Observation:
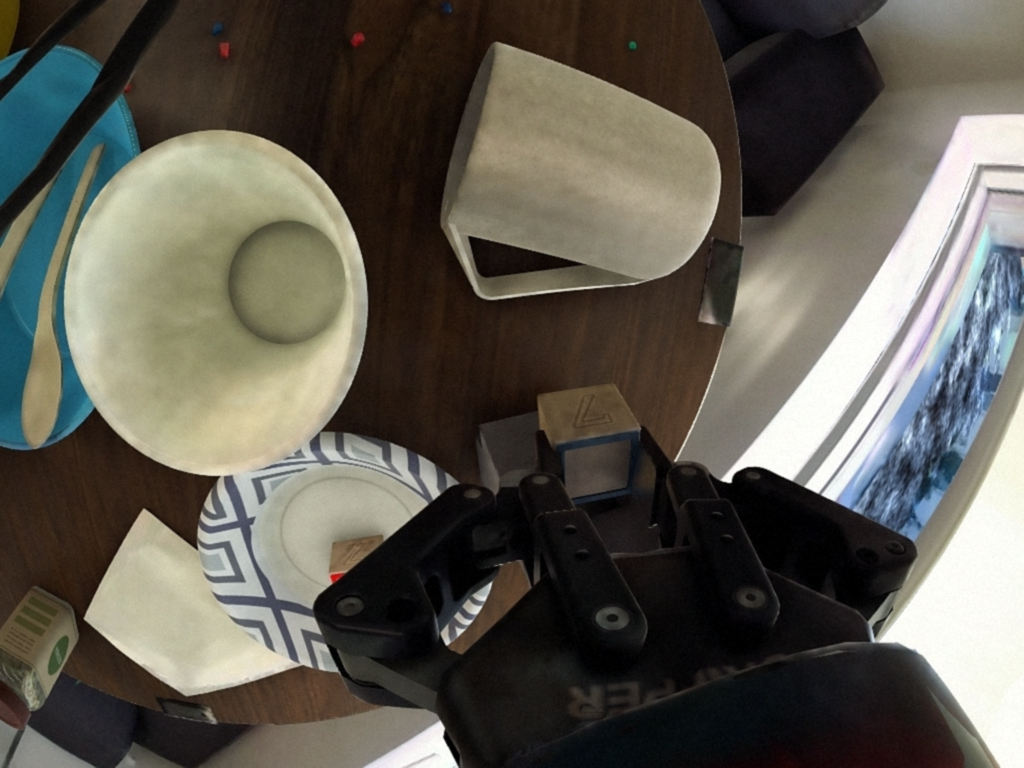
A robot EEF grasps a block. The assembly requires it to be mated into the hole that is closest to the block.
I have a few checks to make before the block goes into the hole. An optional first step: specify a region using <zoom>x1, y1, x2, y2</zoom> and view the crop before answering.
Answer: <zoom>480, 350, 710, 580</zoom>
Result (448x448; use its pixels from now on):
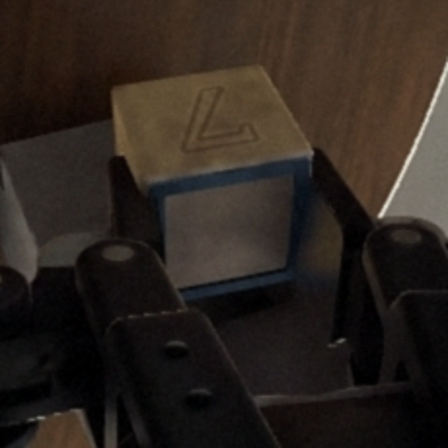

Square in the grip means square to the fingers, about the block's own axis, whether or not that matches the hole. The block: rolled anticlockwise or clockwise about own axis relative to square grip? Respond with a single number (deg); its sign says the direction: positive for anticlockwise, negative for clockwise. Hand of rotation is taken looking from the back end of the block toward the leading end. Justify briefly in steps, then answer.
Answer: Across its leading end, its midline runs from (132,255) to (279,229)
Square in the fingers, that would run from (130,249) to (282,235)
So it's rolled about 7° anticlockwise
Final answer: 7

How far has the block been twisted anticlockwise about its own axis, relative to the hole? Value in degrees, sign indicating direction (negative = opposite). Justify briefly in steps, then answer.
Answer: Across its leading end, its midline runs from (132,255) to (279,229)
Matched to the hole, that would run from (135,262) to (275,222)
So it's rolled about 8° clockwise
Final answer: -8

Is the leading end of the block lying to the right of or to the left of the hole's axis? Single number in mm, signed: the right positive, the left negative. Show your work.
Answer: Leading end at (207,242), hole at (190,266)
Gap along the axis ≈ 7.1 mm
Pushed straight in, it lands at (206,267)
Its miss has a component of 15.9 px to the right
Scale that way ≈ 4.94 px/mm
Offset = 15.9 / 4.94 = 3.2 mm
Final answer: 3.2

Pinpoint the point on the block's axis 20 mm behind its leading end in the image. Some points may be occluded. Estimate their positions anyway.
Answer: (209,162)

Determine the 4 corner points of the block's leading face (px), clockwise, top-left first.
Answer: (117,207), (256,183), (305,280), (148,311)

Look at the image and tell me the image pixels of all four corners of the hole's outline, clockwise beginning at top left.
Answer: (89,235), (231,196), (298,298), (141,347)

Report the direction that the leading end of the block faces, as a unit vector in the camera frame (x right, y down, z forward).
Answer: [0.08, 0.85, 0.52]

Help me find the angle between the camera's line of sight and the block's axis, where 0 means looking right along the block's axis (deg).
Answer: 47

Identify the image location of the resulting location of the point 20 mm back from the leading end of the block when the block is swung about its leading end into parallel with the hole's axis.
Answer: (209,164)

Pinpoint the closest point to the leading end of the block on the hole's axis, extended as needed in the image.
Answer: (190,241)

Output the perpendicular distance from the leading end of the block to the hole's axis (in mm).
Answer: 3.3
